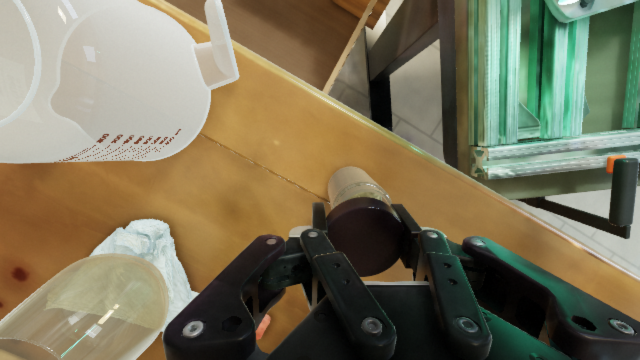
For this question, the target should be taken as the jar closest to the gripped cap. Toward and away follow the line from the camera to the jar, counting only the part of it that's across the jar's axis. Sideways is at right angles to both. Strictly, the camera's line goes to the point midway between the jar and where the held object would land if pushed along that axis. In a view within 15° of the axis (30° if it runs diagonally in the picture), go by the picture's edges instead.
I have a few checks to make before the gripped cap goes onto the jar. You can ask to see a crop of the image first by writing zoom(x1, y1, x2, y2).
zoom(300, 140, 440, 280)
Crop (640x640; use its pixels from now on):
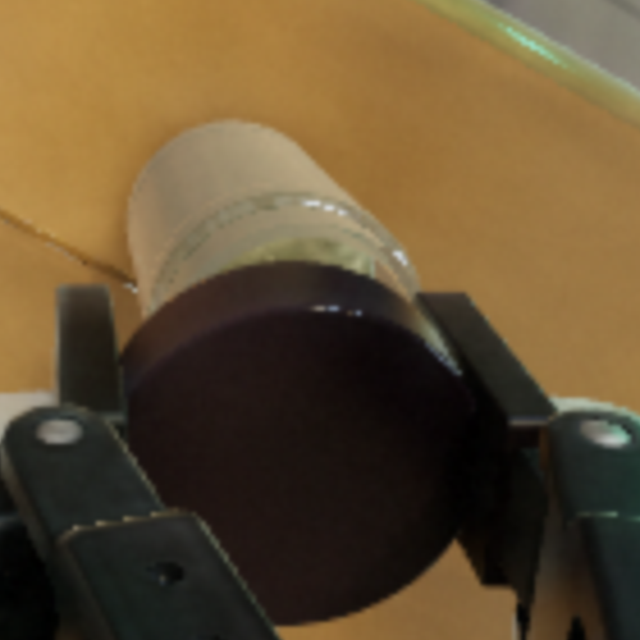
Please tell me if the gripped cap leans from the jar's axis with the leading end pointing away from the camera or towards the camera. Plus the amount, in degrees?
Towards, 9.9 degrees
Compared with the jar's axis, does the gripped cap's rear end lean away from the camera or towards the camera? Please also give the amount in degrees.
Away, 9.9 degrees
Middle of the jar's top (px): (301, 356)
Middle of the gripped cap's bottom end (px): (277, 420)
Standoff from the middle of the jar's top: 20.0 mm
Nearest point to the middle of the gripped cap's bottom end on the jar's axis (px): (330, 410)
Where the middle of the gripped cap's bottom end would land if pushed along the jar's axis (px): (254, 365)
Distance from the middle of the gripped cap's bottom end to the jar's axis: 6.6 mm
